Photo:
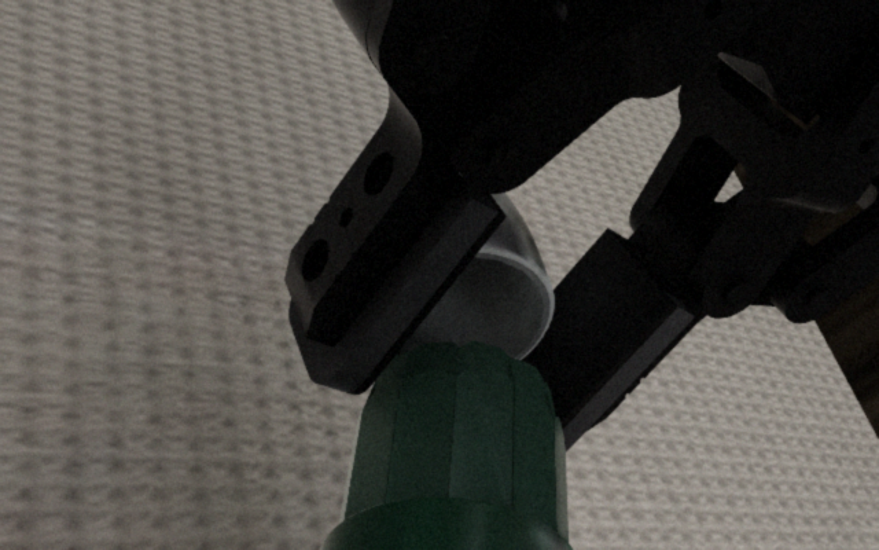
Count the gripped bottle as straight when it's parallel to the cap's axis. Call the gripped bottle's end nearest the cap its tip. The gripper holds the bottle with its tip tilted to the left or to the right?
The tip is tilted to the right.
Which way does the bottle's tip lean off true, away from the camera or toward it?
Away
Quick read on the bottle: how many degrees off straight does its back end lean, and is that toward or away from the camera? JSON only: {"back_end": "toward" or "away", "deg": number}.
{"back_end": "toward", "deg": 9}
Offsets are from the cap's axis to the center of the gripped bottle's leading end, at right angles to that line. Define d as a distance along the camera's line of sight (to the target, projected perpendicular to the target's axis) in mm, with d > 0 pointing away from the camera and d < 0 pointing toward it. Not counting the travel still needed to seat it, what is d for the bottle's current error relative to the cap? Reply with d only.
3.3
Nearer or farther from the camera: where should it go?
nearer
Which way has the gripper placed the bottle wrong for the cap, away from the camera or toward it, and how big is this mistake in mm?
Away from the camera, 3.3 mm.
